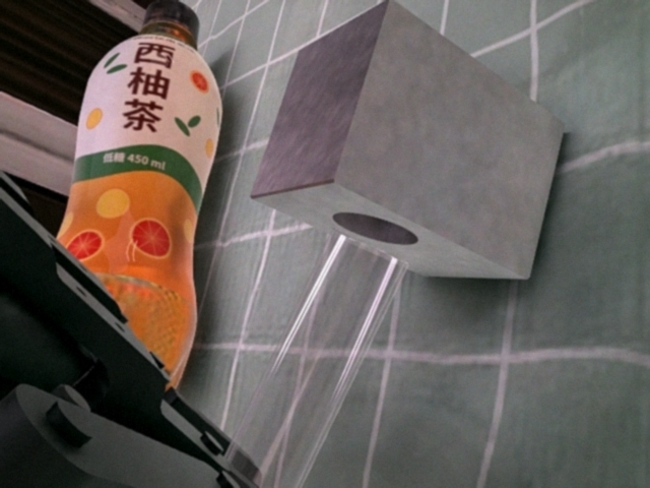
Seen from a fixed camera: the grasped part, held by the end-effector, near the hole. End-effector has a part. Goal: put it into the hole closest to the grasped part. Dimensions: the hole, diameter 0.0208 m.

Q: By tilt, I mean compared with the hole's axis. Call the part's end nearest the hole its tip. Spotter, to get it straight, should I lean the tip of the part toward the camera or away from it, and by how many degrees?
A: Away from the camera, 14°
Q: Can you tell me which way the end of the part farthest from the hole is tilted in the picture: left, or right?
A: Left
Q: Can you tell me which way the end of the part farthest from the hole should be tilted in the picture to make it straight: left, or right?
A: Right
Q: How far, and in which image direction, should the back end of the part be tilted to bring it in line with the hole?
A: 9° to the right
